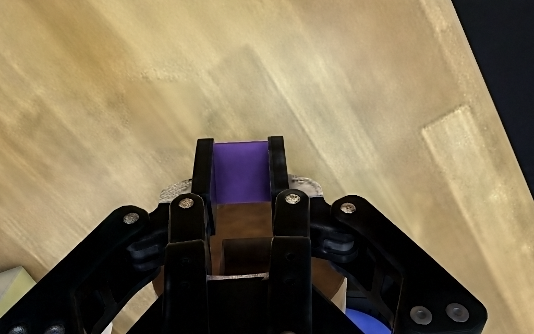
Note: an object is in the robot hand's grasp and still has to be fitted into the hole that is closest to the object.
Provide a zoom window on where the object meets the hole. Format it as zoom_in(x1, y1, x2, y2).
zoom_in(170, 110, 360, 300)
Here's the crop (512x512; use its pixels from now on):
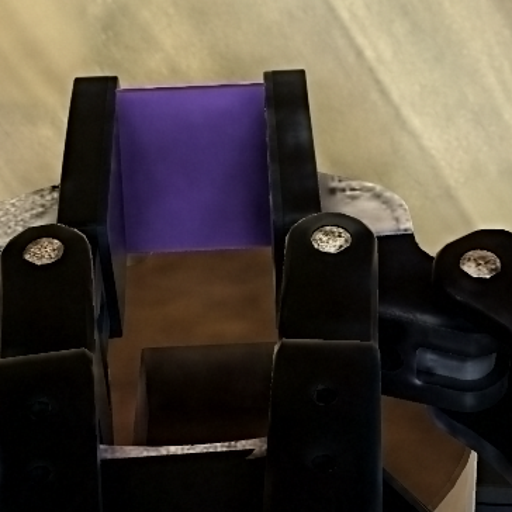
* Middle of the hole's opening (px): (214, 391)
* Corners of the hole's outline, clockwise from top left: (141, 347), (288, 340), (295, 441), (131, 448)
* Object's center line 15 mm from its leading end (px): (196, 149)
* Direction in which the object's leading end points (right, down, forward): [0.04, 1.00, 0.07]
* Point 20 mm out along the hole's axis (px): (206, 299)
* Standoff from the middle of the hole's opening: 32 mm
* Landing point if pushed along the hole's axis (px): (213, 392)
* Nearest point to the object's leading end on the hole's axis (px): (202, 239)
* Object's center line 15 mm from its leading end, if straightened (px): (194, 160)
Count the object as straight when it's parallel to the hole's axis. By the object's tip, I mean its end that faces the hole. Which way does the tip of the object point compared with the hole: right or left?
Left
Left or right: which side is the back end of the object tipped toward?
Right
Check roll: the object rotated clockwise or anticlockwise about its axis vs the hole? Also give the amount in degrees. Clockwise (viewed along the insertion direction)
2 deg anticlockwise
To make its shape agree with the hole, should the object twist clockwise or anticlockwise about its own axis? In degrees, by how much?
2 deg clockwise
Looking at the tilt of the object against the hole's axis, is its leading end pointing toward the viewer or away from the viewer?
Toward
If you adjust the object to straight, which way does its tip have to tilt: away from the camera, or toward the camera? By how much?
Away from the camera, 25 degrees
